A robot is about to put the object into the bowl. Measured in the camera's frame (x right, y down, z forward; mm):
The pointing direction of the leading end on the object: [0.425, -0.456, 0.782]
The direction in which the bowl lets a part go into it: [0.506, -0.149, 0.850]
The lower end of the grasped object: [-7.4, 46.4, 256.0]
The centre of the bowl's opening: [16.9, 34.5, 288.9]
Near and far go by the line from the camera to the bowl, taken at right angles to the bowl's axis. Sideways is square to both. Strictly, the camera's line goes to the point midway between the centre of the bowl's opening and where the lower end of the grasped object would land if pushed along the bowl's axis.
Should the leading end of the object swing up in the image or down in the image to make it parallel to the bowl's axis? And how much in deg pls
17° down
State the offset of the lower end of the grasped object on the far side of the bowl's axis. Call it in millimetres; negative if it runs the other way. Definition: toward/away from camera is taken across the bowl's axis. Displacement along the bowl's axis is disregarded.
6.3
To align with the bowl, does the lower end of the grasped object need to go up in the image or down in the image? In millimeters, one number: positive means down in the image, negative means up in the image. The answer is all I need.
-3.0
